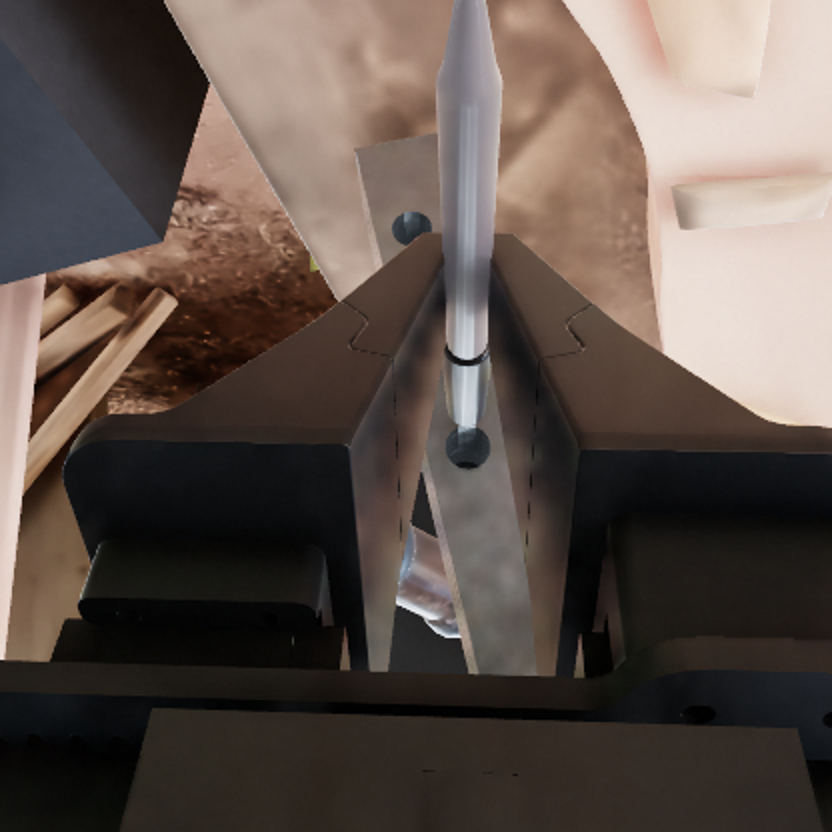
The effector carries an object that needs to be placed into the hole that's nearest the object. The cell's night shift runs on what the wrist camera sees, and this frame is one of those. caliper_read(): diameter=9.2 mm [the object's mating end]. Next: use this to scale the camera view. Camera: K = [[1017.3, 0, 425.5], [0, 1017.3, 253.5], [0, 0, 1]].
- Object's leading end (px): (466, 410)
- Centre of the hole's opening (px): (467, 447)
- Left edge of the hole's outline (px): (445, 445)
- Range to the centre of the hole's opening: 23.6 cm
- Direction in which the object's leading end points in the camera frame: [0.03, 0.44, 0.90]
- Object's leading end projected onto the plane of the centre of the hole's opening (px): (465, 422)
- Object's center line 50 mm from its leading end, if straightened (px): (470, 313)
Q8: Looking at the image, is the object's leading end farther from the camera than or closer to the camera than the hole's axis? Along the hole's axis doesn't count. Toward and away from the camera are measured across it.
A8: Farther
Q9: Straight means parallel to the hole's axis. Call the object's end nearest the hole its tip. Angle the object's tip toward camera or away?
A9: toward
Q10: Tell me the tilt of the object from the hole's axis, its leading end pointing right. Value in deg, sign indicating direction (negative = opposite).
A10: 1
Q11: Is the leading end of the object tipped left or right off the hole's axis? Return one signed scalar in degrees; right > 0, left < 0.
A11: 1
